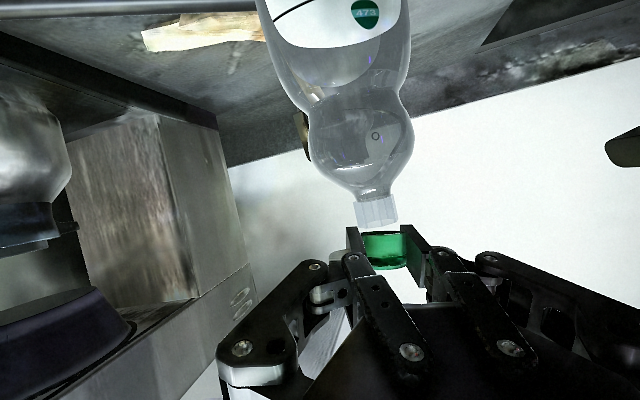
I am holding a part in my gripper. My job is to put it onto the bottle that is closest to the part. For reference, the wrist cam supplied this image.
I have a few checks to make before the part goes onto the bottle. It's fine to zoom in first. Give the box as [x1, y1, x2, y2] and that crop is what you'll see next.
[320, 190, 420, 290]
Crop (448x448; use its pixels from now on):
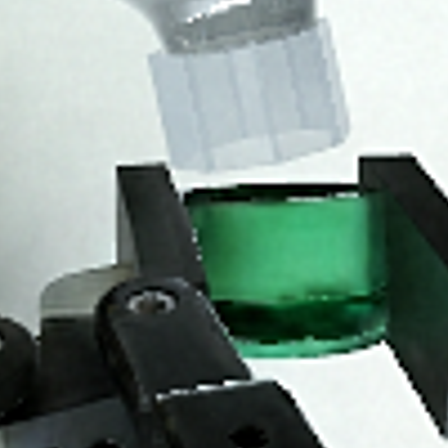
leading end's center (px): [267, 190]
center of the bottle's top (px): [261, 149]
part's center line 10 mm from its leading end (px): [272, 263]
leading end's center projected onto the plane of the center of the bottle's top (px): [259, 152]
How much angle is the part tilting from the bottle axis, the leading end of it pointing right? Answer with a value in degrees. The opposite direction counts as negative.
7.9
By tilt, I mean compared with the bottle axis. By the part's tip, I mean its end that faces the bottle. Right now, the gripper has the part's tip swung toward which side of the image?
Right
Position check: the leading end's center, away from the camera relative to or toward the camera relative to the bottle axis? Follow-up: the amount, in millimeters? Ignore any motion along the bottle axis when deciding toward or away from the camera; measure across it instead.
Can't tell exactly from this view: probably between 11.0 mm toward and 4.0 mm away. I'd look again from closer, or from another side.
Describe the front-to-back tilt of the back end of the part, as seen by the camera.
Leaning toward the camera
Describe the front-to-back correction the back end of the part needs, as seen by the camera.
Leaning away from the camera
